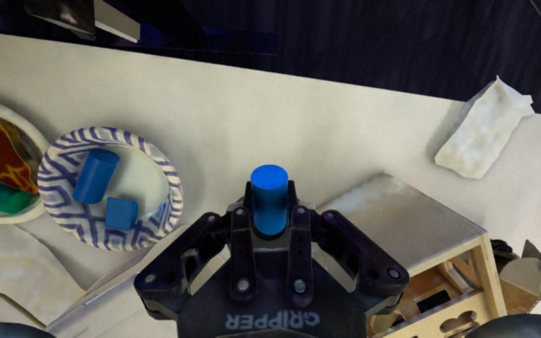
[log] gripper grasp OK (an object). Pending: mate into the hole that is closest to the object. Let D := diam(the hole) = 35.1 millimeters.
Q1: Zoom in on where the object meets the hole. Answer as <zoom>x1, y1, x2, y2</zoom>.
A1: <zoom>210, 150, 320, 260</zoom>
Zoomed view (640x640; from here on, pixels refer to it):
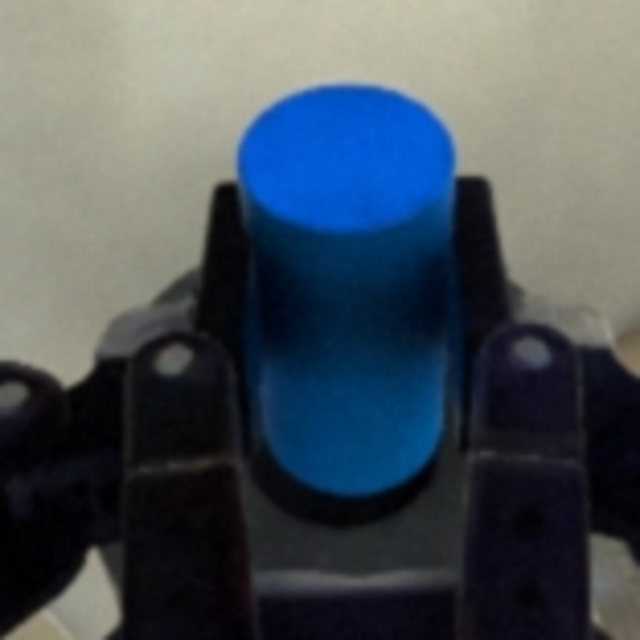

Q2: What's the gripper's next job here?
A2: Tilt the object's tail end 7.0° closer to the camera, pivoting on its leading end. Shift the object 3.8 mm farther from the camera. Then push it straight in.
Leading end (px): (353, 418)
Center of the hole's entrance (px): (342, 430)
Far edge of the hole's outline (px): (341, 342)
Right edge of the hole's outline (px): (443, 428)
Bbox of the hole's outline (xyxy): [240, 343, 443, 527]
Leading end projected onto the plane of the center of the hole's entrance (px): (353, 450)
